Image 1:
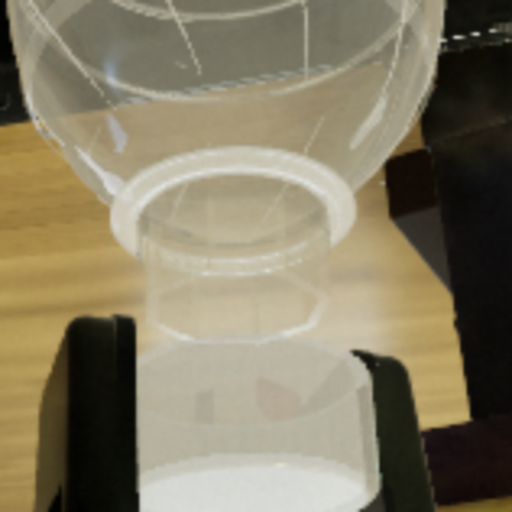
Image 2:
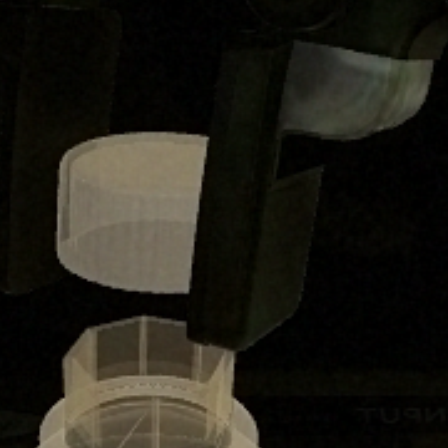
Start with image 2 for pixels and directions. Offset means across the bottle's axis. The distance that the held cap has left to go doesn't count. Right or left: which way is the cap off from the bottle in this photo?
It's off to the right.
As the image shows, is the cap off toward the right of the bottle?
Yes
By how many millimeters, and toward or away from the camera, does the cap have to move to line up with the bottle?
6.5 mm toward the camera.
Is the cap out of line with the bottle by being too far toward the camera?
No
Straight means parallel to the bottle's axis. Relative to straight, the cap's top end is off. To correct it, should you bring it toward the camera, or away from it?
toward
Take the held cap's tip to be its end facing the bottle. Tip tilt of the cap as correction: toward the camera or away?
As correction, the tip should be tilted 2° away from the camera.
